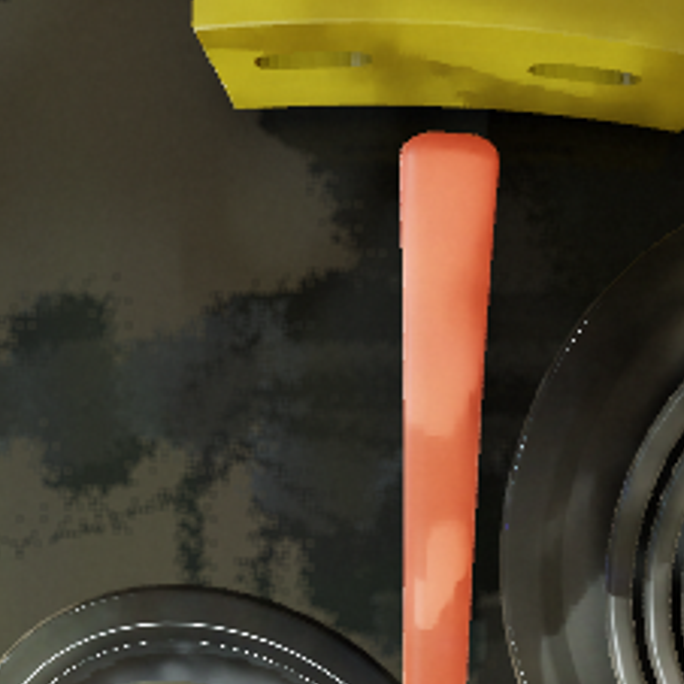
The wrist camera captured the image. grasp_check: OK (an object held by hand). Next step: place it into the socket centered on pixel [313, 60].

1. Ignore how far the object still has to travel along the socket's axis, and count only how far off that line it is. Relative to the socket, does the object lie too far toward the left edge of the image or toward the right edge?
It lies too far toward the right edge.

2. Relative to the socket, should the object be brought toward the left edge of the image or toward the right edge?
It should be brought toward the left edge.

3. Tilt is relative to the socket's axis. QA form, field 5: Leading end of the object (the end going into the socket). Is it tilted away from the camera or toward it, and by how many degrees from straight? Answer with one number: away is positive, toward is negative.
3°

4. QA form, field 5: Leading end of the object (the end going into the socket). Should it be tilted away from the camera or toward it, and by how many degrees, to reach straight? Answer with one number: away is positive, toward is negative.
-3°

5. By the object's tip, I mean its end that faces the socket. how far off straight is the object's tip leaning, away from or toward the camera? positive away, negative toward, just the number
+3°

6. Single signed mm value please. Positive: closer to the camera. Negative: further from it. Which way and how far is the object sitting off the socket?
-5

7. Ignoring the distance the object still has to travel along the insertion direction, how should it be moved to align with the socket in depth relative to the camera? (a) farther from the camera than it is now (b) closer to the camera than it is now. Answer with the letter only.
b

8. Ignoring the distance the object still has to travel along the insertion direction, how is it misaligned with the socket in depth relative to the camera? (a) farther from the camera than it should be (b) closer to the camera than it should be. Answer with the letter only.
a
